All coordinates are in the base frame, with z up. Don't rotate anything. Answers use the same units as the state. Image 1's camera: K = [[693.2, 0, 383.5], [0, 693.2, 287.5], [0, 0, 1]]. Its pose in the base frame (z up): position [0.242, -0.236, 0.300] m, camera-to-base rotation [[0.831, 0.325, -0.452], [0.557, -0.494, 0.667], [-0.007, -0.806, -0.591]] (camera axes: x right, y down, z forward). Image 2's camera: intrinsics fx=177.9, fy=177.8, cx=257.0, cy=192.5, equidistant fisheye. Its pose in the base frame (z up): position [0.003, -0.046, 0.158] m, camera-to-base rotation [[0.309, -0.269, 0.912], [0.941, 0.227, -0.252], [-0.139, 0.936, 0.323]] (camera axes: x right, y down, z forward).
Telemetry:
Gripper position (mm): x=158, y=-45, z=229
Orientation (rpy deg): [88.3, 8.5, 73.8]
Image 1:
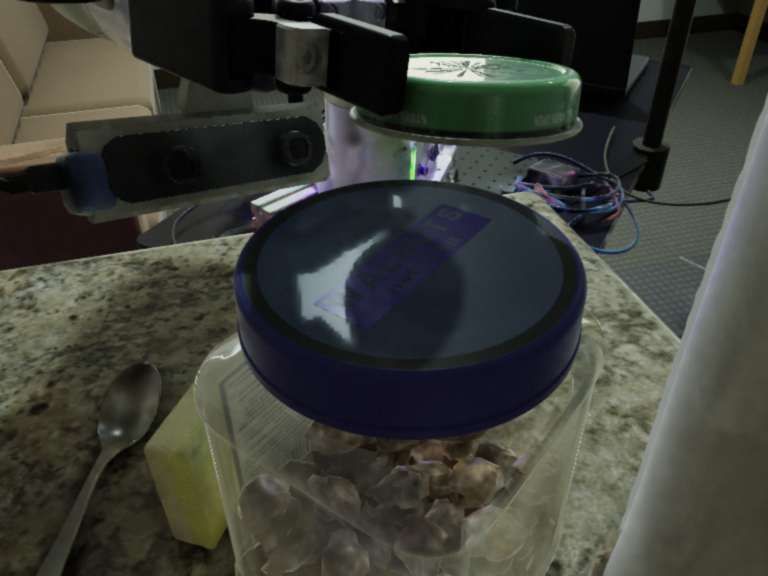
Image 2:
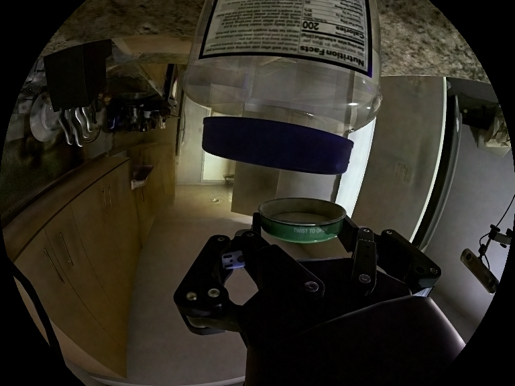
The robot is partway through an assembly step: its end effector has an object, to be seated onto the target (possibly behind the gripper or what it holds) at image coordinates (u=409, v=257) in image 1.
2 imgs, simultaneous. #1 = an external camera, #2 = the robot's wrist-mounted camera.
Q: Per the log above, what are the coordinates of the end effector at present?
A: x=158, y=-45, z=229

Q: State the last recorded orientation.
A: [88.3, 8.5, 73.8]

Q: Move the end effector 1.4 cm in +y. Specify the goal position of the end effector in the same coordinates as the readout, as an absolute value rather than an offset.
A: x=158, y=-31, z=229
